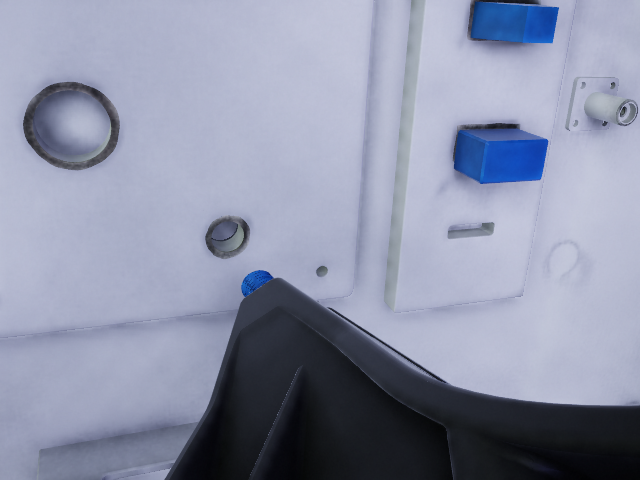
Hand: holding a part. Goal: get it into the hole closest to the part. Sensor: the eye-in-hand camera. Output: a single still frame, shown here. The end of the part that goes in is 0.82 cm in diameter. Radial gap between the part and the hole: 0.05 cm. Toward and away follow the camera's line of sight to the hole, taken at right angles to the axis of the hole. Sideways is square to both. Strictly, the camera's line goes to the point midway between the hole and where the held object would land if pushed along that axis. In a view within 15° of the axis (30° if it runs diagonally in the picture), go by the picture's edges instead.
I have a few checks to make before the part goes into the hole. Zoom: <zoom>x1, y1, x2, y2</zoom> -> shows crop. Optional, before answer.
<zoom>160, 190, 300, 330</zoom>
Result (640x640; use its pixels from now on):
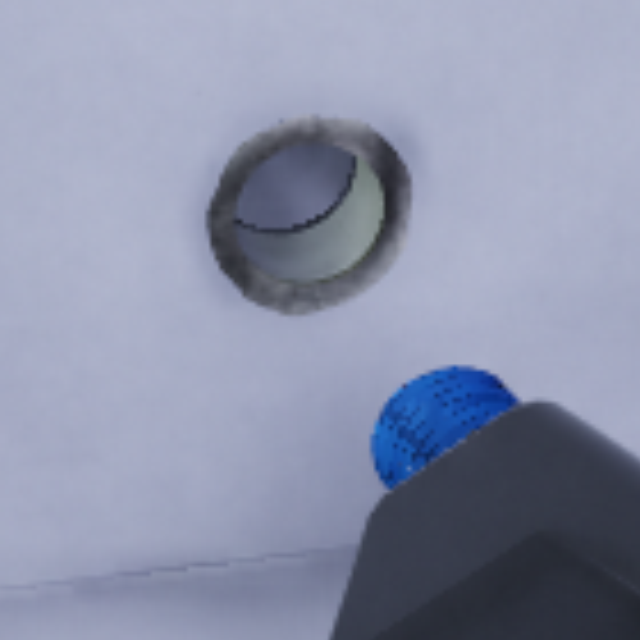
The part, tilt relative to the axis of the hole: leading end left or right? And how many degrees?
left, 5°
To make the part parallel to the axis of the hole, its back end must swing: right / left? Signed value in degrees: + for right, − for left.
-5
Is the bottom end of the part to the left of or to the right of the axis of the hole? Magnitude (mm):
right, 0.4 mm
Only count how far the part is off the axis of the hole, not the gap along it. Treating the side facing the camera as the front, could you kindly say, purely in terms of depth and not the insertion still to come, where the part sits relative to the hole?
Behind it
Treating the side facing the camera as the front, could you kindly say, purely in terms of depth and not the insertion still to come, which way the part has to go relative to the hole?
Toward the front
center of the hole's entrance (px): (310, 215)
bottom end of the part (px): (443, 433)
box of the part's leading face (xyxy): [368, 360, 517, 506]
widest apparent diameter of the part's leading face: 157 px
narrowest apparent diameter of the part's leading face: 135 px
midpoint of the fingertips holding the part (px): (576, 515)
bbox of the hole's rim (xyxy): [233, 143, 386, 286]
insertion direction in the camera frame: [-0.33, -0.36, 0.87]
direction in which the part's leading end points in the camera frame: [-0.40, -0.30, 0.87]
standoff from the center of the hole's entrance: 28.9 mm
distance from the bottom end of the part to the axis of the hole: 1.7 mm
